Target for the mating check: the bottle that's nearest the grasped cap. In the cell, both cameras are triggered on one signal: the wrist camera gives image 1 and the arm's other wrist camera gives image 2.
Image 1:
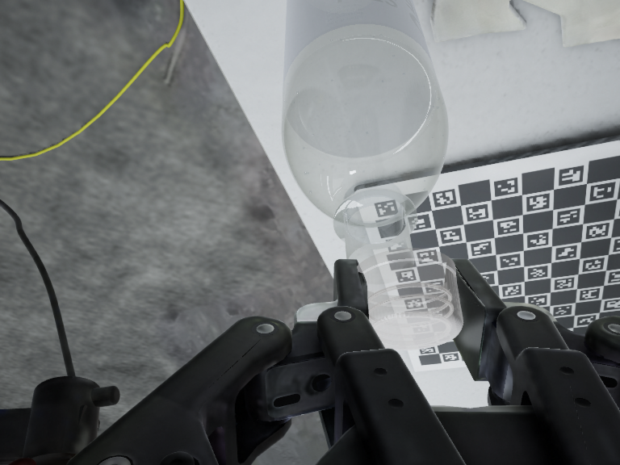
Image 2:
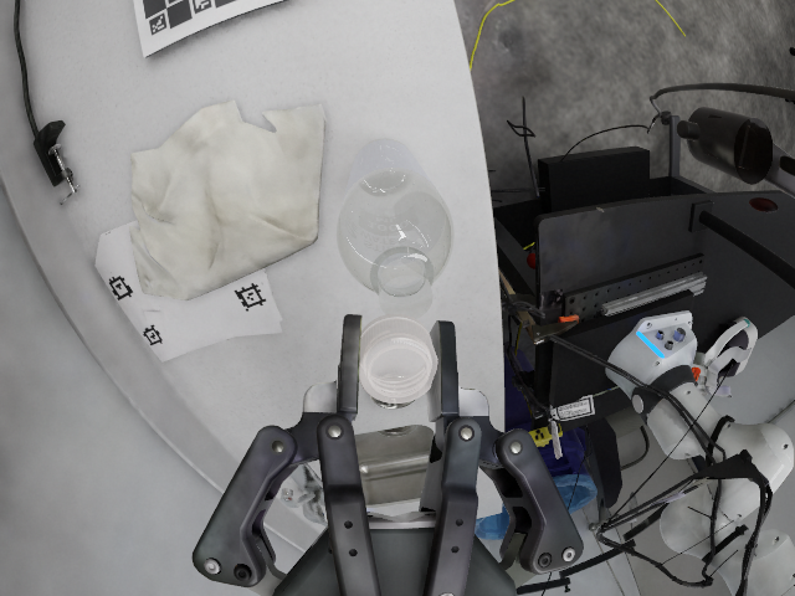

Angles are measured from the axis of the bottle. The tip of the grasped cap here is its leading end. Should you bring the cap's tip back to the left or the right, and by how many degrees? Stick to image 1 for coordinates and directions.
The left, 2.4°

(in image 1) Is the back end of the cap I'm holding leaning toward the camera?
No.

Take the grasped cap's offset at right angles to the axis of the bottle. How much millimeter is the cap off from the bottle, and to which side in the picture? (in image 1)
7.0 mm to the right

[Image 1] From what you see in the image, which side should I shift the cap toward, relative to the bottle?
The left

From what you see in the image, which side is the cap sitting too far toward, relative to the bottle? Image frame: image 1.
The right

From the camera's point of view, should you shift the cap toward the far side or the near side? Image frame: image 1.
The far side

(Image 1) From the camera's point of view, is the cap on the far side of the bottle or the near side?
The near side
